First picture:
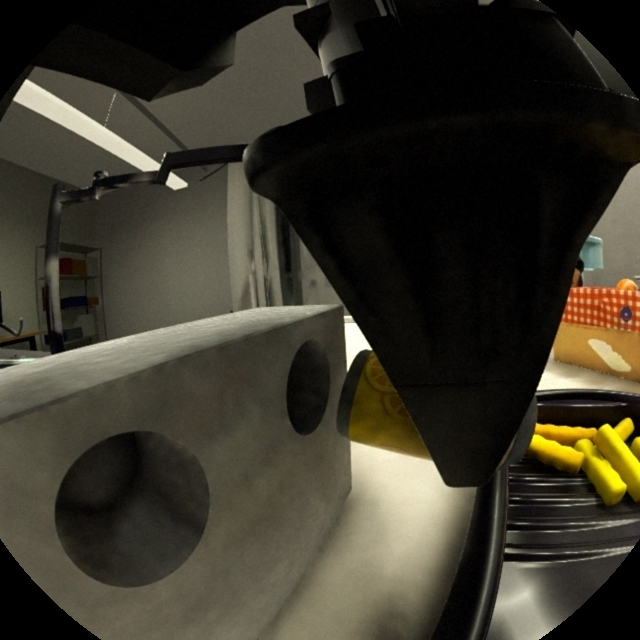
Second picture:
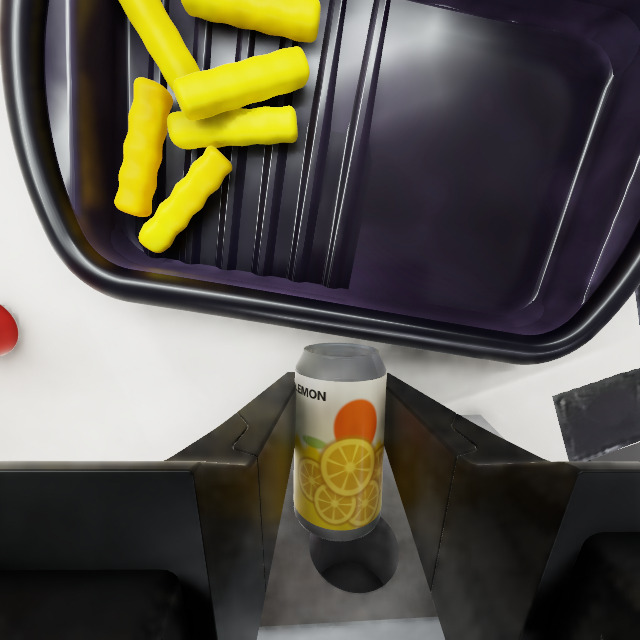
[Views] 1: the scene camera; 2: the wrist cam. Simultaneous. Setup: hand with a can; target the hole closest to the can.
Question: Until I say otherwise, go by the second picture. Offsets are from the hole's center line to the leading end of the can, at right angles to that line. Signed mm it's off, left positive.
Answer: 5.7 mm
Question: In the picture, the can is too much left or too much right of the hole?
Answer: Too much left
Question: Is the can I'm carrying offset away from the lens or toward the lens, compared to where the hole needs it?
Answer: It's offset away from the lens.
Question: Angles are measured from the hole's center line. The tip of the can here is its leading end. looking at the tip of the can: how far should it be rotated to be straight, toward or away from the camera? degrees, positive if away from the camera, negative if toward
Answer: +10°
